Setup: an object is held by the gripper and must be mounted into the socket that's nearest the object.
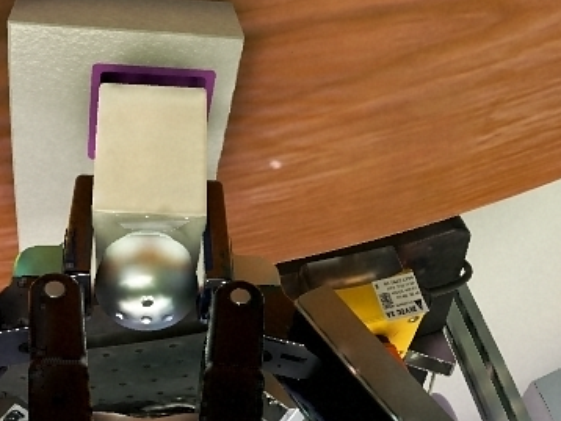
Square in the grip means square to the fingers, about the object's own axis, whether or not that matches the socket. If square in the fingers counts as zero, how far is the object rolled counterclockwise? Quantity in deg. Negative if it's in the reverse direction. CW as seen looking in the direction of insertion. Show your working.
Across its leading end, its midline runs from (99,124) to (201,129)
Square in the fingers, that would run from (99,124) to (201,129)
So it's rolled about 0°
Answer: 0
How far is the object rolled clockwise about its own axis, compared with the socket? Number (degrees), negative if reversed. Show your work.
Across its leading end, its midline runs from (99,124) to (201,129)
Matched to the socket, that would run from (99,122) to (201,131)
So it's rolled about 3° counterclockwise
Answer: -3
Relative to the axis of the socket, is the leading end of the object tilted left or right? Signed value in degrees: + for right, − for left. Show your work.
Leading end at (150,127)
50 mm back along its center line: (147,234)
If it were straight, that would be at (158,237)
The difference has a component of 10.4 px left
At about 3.69 px/mm, that's 10.4 / 3.69 = 2.8 mm
Its tail end leans asin(2.8 / 50) = 3° that way, so its leading end points right
Answer: 3
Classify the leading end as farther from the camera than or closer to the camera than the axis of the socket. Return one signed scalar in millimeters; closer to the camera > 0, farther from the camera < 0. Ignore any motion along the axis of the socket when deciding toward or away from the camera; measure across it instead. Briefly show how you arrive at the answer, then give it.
Leading end at (150,127), socket at (149,117)
Gap along the axis ≈ 8.9 mm
Pushed straight in, it lands at (149,112)
Its miss has a component of 4.9 px closer to the camera
Scale that way ≈ 2.27 px/mm
Offset = 4.9 / 2.27 = 2.2 mm
Answer: 2.2
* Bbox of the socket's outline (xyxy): [96, 71, 206, 158]
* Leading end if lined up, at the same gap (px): (150,132)
